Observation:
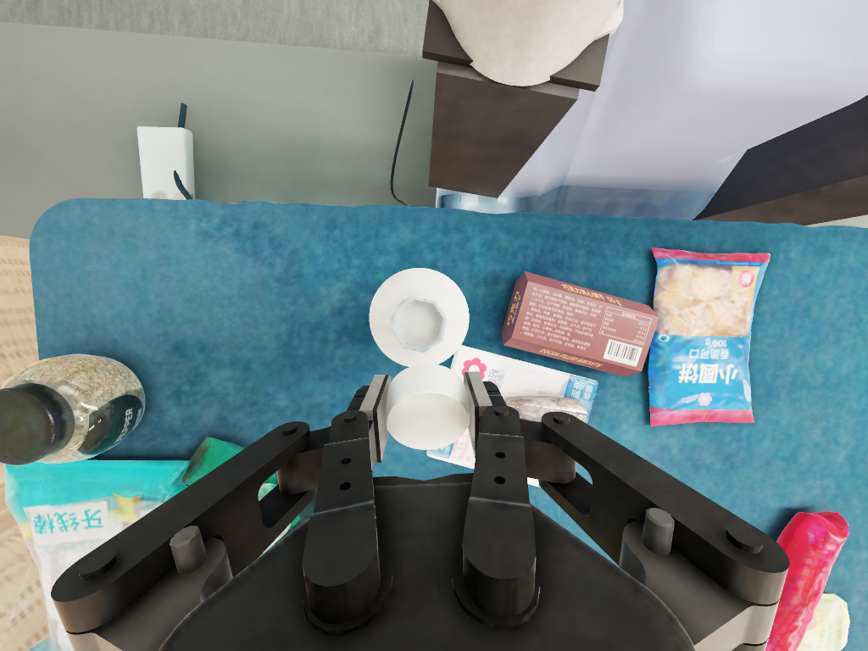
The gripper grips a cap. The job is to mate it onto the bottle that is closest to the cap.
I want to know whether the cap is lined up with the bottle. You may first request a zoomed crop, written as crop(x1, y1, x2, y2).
crop(300, 210, 570, 480)
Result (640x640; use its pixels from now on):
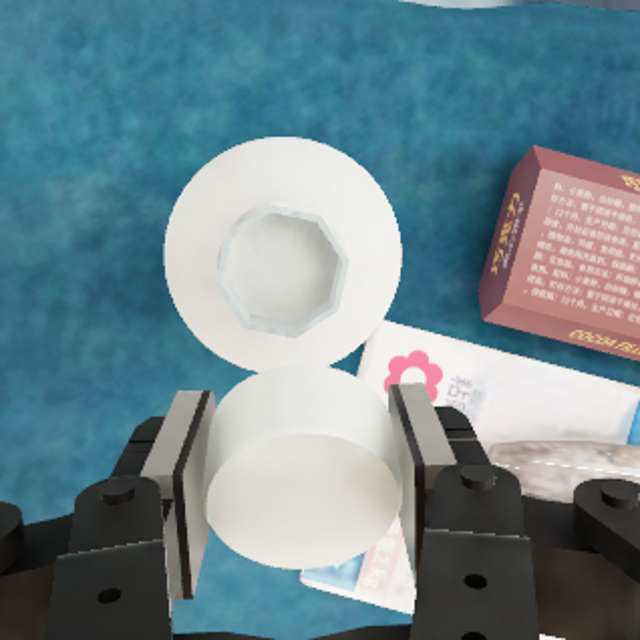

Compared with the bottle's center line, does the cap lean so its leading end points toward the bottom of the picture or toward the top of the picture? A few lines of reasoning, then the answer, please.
Leading end at (301, 437)
10 mm back along its center line: (302, 475)
If it were straight, that would be at (302, 454)
The difference has a component of 22.3 px toward the bottom of the picture
At about 5.26 px/mm, that's 22.3 / 5.26 = 4.2 mm
Its back end leans asin(4.2 / 10) = 25° that way, so its leading end points toward the top of the picture
Final answer: Up

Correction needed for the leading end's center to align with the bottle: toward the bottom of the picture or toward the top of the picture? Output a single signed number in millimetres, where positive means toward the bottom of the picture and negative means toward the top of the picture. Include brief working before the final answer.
Leading end at (301, 437), bottle at (282, 273)
Gap along the axis ≈ 24.6 mm
Pushed straight on, it lands at (299, 403)
Its miss has a component of 130.5 px toward the bottom of the picture
Scale that way ≈ 4.36 px/mm
Offset = 130.5 / 4.36 = 29.9 mm
Final answer: -29.9

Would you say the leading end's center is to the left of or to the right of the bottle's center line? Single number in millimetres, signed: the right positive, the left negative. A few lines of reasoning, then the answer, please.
Leading end at (301, 437), bottle at (282, 273)
Gap along the axis ≈ 24.6 mm
Pushed straight on, it lands at (299, 403)
Its miss has a component of 16.8 px to the right
Scale that way ≈ 4.42 px/mm
Offset = 16.8 / 4.42 = 3.8 mm
Final answer: 3.8

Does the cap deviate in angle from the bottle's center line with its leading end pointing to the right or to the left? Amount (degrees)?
0 deg
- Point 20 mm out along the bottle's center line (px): (281, 283)
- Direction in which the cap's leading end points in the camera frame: [-0.04, -0.51, 0.86]
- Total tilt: 25 deg
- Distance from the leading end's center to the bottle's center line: 30.2 mm
